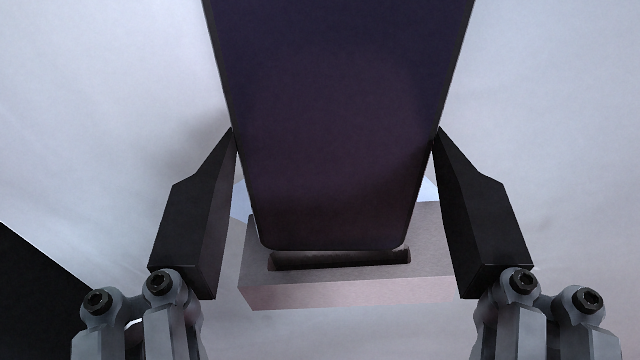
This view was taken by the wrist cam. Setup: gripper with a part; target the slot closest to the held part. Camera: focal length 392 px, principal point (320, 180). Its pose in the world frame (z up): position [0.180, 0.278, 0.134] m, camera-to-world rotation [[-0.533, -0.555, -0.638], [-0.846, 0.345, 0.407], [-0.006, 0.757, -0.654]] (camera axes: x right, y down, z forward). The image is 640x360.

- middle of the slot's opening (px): (337, 257)
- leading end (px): (331, 244)
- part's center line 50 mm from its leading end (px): (333, 180)
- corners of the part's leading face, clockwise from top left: (270, 238), (392, 238), (394, 251), (269, 251)
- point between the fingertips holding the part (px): (333, 123)
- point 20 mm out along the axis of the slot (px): (333, 236)
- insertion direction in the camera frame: [0.13, 0.65, 0.75]
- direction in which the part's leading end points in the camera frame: [0.01, 0.64, 0.76]
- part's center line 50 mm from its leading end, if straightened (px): (317, 180)
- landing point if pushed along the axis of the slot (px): (333, 252)

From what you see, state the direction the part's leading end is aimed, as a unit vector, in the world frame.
[-0.85, 0.52, -0.01]

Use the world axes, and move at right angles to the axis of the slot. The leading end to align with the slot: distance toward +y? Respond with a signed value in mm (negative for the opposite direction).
-2.0

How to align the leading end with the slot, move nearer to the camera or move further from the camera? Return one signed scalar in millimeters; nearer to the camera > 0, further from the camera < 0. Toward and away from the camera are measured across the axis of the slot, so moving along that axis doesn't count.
3.3

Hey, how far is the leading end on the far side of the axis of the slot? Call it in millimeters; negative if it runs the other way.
3.3

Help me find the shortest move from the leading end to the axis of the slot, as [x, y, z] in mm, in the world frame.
[-0.9, -2.0, 3.0]

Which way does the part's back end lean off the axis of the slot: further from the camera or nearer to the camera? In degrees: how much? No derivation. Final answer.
nearer, 1.8 degrees

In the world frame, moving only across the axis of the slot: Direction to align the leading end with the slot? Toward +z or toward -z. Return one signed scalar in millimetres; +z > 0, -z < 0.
3.0

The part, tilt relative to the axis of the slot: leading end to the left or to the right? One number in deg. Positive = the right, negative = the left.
-6.9

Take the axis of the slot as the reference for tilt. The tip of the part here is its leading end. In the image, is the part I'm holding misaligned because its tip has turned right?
No
